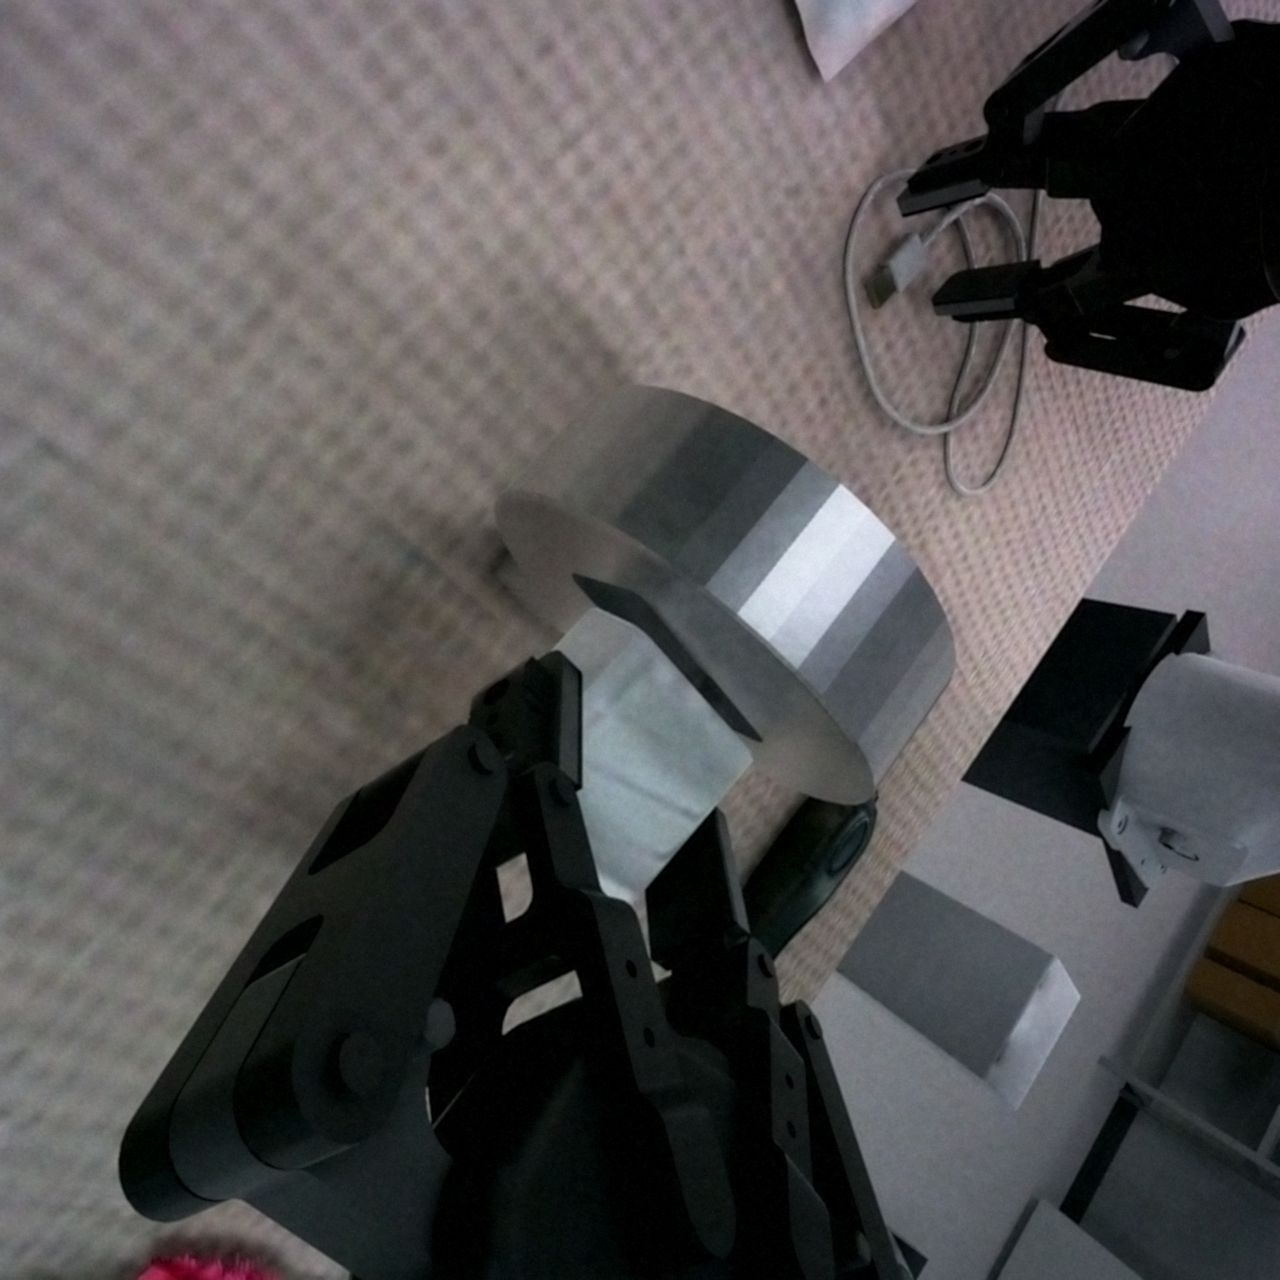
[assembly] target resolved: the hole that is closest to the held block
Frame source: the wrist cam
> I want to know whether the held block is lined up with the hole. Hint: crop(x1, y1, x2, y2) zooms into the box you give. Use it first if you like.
crop(450, 450, 880, 880)
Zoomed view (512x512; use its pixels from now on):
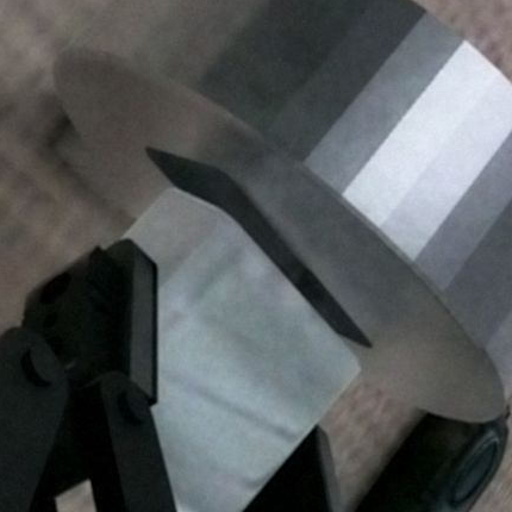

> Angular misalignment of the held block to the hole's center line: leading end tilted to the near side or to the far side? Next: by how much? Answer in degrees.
near side, 3°

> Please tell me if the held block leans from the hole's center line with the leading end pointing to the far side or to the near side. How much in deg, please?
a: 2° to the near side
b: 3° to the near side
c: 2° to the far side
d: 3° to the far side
b

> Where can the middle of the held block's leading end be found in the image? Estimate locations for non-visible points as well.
(269, 276)

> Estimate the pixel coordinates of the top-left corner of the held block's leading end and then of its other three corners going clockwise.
(164, 179), (228, 209), (372, 372), (300, 328)

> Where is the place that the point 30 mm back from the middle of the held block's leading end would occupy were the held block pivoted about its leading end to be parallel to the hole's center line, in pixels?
(177, 392)

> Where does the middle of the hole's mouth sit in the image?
(260, 250)

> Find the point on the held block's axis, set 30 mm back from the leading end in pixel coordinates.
(171, 387)

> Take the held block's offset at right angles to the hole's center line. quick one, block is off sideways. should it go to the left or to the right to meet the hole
to the left

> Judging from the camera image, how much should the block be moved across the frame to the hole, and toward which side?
5 mm toward the left

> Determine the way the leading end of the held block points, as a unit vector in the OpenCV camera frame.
[0.66, -0.73, 0.17]

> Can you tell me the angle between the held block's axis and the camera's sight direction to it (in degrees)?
81°

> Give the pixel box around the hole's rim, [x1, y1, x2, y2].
[135, 142, 381, 355]

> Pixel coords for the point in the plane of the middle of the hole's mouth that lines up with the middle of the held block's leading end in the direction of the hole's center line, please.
(276, 267)

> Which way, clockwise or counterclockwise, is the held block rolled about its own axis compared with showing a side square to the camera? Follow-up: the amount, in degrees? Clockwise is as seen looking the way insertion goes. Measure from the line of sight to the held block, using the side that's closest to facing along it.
clockwise, 35°

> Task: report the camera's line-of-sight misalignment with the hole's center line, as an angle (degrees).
76°

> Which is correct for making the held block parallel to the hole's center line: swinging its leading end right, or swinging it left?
left

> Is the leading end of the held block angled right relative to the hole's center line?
yes

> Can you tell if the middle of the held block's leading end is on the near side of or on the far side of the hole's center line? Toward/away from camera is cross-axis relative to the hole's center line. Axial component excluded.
far side

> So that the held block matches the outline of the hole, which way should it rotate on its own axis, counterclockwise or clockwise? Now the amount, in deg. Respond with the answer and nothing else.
clockwise, 4°
